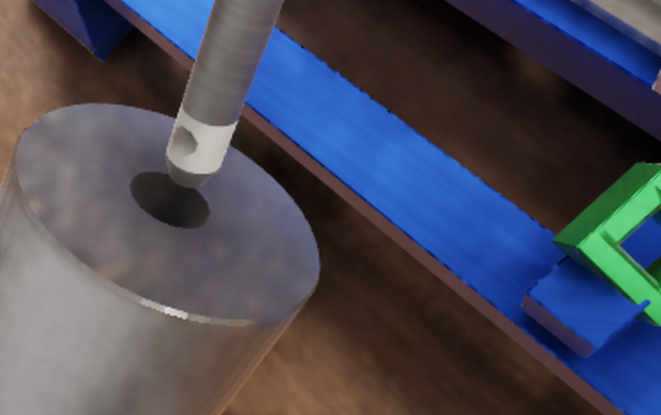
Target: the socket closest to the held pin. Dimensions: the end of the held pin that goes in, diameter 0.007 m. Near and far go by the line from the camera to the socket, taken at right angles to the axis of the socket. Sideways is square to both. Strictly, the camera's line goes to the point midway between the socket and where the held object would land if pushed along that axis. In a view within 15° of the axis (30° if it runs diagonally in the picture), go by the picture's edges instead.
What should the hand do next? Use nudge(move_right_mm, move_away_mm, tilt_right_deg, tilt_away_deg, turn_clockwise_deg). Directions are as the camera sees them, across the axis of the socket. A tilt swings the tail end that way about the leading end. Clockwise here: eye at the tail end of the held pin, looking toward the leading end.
nudge(-0.5, 0.4, 8, 6, 0)
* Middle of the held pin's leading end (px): (186,178)
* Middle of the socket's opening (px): (170,199)
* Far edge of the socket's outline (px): (180,179)
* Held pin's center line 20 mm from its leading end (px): (235,37)
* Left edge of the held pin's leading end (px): (165,170)
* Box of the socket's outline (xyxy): [129, 171, 210, 228]
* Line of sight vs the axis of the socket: 58°
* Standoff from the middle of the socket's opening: 4.1 mm
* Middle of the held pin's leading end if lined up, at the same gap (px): (183,174)
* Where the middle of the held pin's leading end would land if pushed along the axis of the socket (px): (173,202)
